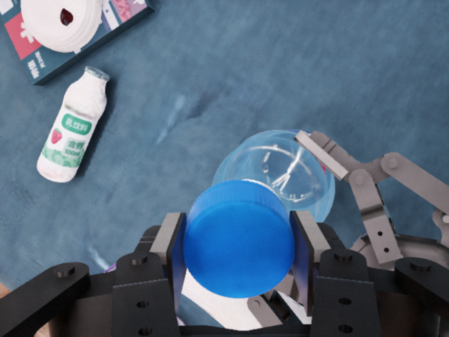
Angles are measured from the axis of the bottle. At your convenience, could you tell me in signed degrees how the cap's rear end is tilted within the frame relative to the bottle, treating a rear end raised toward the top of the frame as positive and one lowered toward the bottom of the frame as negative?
-12°

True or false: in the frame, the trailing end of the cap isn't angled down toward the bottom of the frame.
False

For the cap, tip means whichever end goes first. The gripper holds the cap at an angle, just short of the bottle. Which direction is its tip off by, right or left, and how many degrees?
Left, 14 degrees
